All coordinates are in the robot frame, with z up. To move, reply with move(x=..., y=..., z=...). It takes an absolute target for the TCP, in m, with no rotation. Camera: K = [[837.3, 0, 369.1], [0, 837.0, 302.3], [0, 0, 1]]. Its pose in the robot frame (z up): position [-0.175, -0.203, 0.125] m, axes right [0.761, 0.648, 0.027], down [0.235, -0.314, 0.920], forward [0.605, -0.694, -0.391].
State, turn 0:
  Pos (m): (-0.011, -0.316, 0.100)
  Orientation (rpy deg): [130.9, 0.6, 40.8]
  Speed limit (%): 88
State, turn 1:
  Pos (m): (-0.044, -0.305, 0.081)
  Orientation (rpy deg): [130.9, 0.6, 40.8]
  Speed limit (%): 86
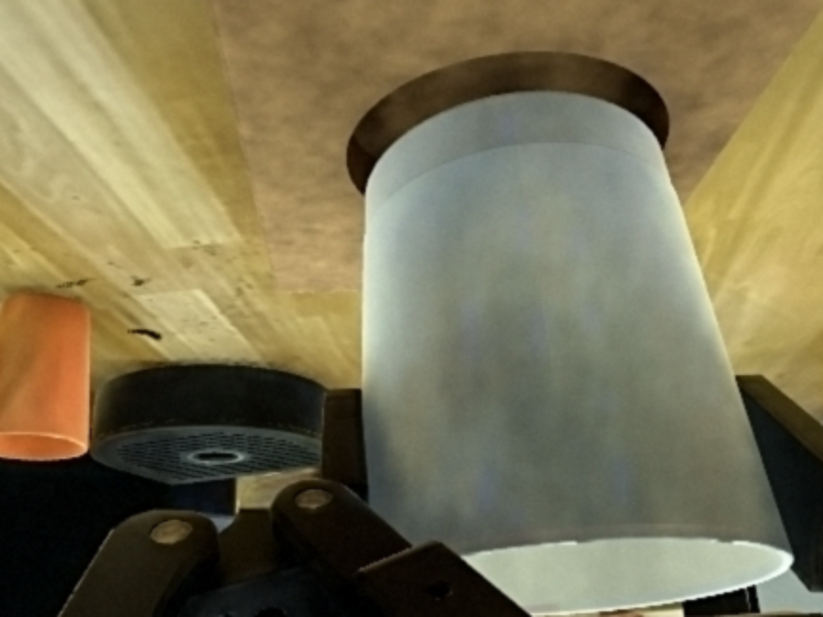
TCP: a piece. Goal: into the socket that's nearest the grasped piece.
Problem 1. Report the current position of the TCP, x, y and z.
(-0.044, -0.305, 0.081)
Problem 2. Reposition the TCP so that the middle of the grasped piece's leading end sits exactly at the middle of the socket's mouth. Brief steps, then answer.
Now at (-0.044, -0.305, 0.081)
Move by (-0.004, 0.002, -0.006)
x: -0.044 - 0.004 = -0.048
y: -0.305 + 0.002 = -0.303
z: 0.081 - 0.006 = 0.075
Answer: move(x=-0.048, y=-0.303, z=0.075)
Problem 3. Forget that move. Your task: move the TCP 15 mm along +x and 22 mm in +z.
move(x=-0.029, y=-0.305, z=0.103)
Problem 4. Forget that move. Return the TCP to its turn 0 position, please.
move(x=-0.011, y=-0.316, z=0.100)
